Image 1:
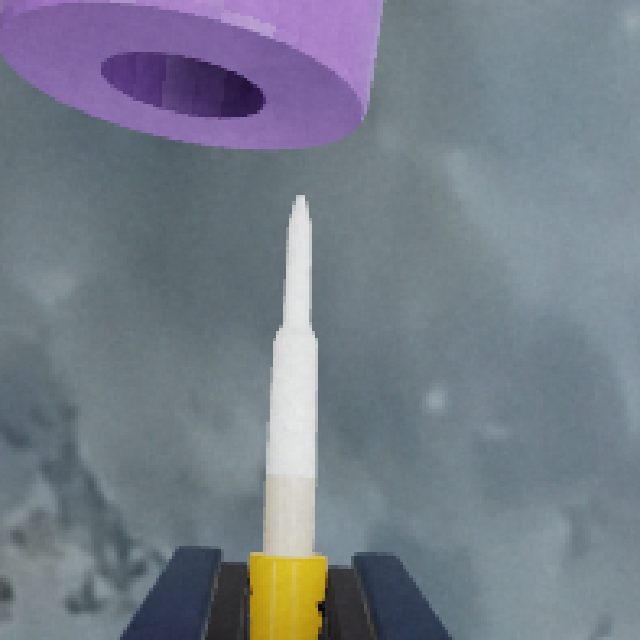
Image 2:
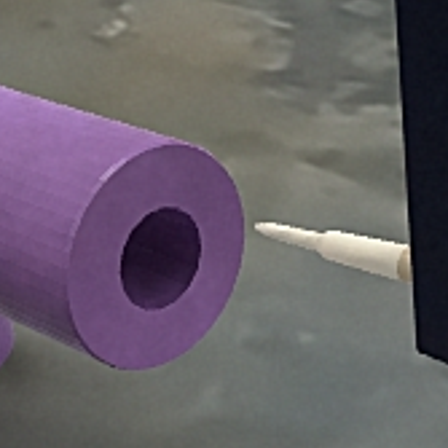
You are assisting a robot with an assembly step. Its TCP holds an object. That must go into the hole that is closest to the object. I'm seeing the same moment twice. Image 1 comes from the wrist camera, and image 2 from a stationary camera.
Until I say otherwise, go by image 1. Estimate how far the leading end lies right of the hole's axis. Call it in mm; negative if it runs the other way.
9
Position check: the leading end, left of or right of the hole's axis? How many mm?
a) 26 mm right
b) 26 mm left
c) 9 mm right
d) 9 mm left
c
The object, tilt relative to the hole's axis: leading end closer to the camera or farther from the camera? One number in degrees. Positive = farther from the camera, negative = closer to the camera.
-1
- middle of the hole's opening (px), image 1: x=184, y=87
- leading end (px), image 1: x=300, y=196
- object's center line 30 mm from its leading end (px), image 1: x=286, y=605
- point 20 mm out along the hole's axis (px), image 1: x=148, y=372
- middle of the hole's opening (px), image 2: x=161, y=259
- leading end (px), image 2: x=256, y=226
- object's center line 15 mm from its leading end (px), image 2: x=367, y=254
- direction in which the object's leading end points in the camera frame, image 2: [-0.84, -0.23, 0.50]
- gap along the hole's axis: 6 mm
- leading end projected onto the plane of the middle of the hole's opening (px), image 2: x=218, y=214
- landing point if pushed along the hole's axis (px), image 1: x=313, y=108
